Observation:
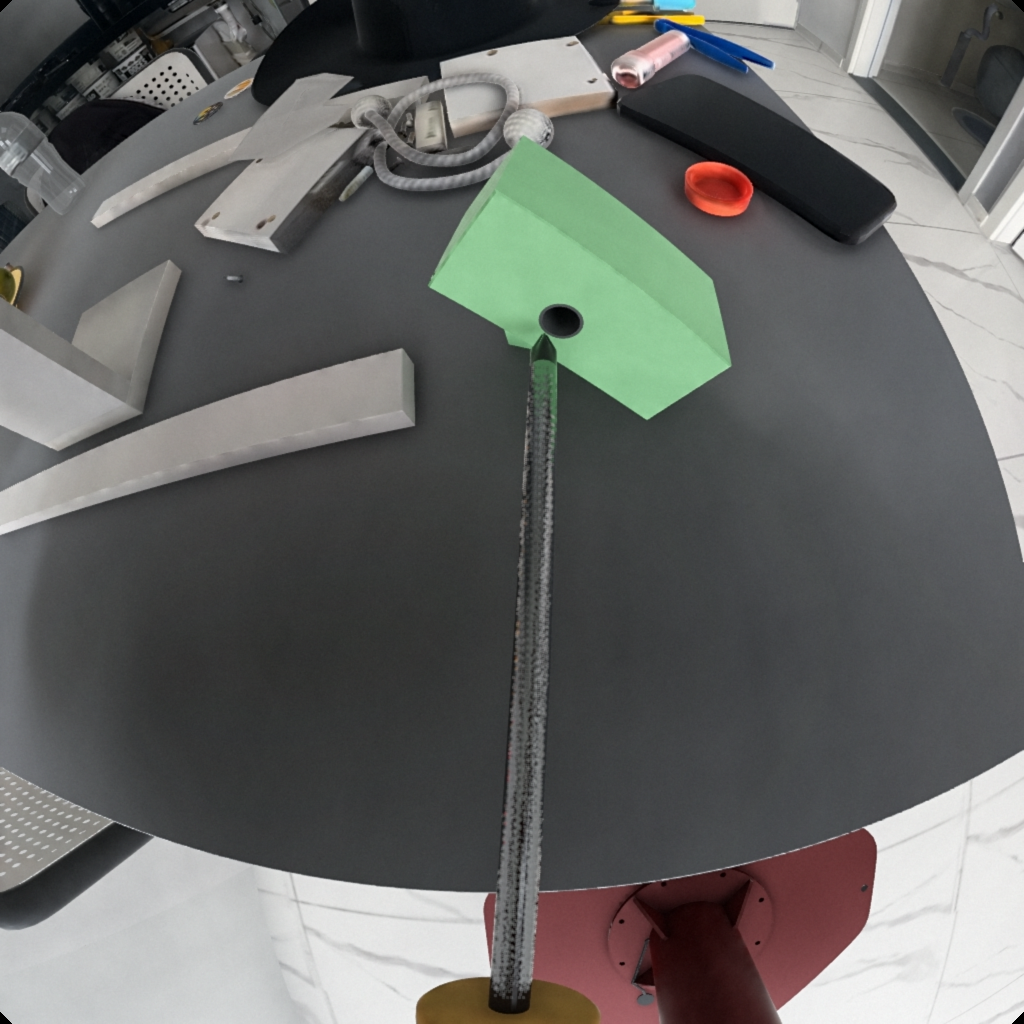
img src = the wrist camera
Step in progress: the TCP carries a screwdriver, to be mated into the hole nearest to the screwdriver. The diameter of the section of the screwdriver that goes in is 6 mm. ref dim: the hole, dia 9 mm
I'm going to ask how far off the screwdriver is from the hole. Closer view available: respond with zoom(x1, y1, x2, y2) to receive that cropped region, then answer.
zoom(470, 270, 620, 420)
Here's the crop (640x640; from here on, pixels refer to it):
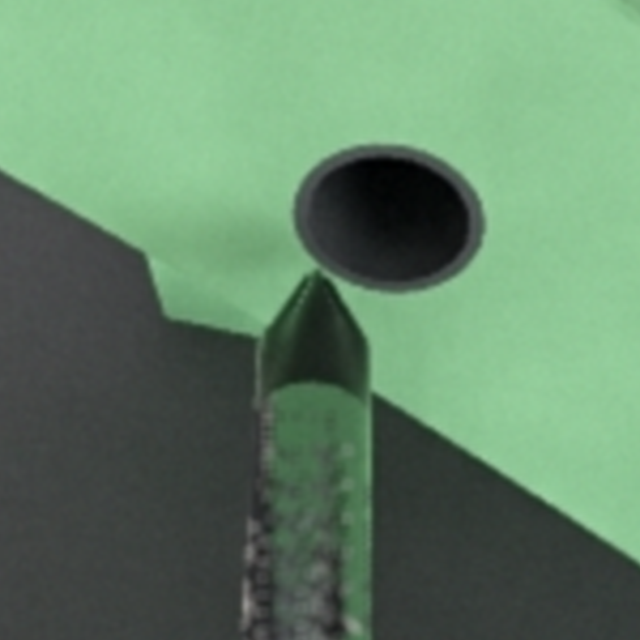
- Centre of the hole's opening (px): [388, 220]
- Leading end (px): [316, 278]
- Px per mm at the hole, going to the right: 18.2
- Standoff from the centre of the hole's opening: 0.3 cm
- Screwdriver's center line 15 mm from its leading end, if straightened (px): [282, 465]
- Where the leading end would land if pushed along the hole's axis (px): [322, 247]
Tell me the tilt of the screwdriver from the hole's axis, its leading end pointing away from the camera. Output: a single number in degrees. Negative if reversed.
1
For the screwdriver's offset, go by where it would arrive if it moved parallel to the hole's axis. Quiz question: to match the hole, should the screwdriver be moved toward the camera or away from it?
Toward it
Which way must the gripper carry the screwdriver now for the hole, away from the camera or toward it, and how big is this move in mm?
Toward the camera, 3 mm.
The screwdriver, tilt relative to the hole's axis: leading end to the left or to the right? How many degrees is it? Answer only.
5 deg left
